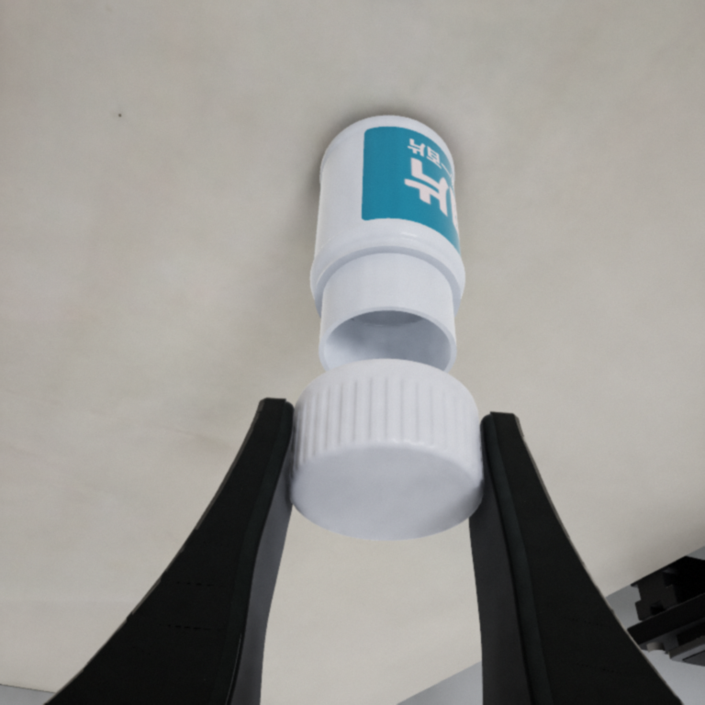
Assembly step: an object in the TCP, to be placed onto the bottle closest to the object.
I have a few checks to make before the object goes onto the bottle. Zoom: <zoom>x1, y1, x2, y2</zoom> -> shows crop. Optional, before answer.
<zoom>130, 100, 540, 510</zoom>
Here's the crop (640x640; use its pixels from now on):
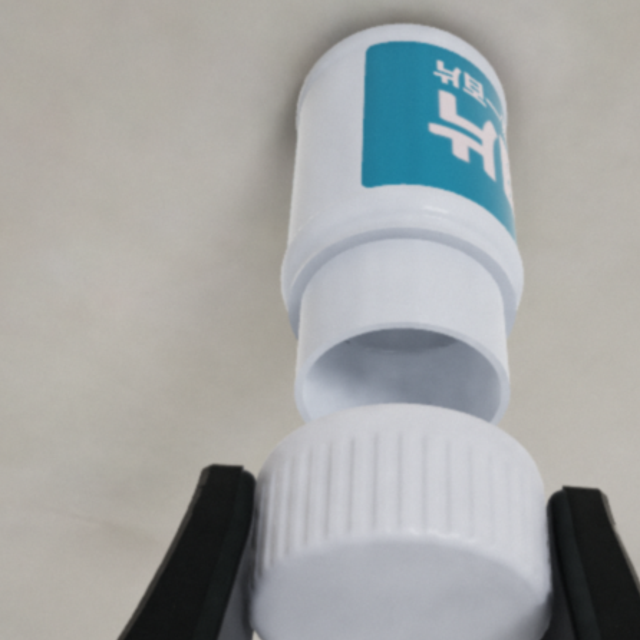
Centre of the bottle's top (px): [401, 396]
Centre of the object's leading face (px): [398, 493]
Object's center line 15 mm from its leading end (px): [398, 598]
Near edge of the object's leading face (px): [398, 401]
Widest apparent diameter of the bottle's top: 215 px
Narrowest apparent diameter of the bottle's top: 138 px
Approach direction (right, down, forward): [0.03, -0.76, 0.65]
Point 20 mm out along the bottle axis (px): [402, 512]
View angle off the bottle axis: 49.7°
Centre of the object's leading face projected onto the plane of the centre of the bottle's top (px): [398, 360]

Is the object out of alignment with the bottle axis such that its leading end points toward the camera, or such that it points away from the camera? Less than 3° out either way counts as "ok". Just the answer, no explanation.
ok

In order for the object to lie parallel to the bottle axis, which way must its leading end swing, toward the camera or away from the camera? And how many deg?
Toward, 0.4°

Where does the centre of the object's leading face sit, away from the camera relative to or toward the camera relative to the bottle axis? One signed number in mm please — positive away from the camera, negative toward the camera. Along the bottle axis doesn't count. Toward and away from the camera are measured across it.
-7.7

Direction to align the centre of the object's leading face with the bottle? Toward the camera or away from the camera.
Away
